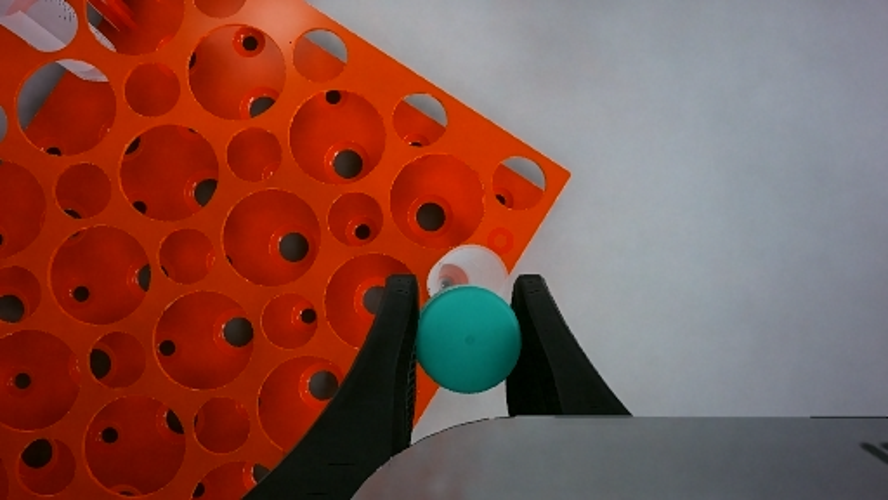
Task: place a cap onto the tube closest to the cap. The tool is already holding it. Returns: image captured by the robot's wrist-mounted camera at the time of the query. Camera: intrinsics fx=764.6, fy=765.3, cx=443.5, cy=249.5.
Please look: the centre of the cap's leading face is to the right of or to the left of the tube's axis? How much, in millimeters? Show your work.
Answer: Leading end at (465, 337), tube at (471, 281)
Gap along the axis ≈ 16.7 mm
Pushed straight on, it lands at (458, 332)
Its miss has a component of 13.2 px to the left
Scale that way ≈ 4.45 px/mm
Offset = 13.2 / 4.45 = 3.0 mm
So: 3.0 mm left
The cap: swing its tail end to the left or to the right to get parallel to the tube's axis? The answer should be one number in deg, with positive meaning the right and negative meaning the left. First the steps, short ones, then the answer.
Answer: Leading end at (465, 337)
10 mm back along its center line: (468, 340)
If it were straight, that would be at (469, 340)
The difference has a component of 1.0 px to the left
At about 5.29 px/mm, that's 1.0 / 5.29 = 0.2 mm
Its tail end leans asin(0.2 / 10) = 1° that way, so its leading end points to the right
So: 1
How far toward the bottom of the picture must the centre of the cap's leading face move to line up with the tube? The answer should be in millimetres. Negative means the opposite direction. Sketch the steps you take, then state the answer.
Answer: Leading end at (465, 337), tube at (471, 281)
Gap along the axis ≈ 16.7 mm
Pushed straight on, it lands at (458, 332)
Its miss has a component of 50.9 px toward the bottom of the picture
Scale that way ≈ 4.49 px/mm
Offset = 50.9 / 4.49 = 11.3 mm
So: -11.3
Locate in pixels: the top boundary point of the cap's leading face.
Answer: (464, 284)
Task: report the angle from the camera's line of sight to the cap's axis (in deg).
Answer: 5
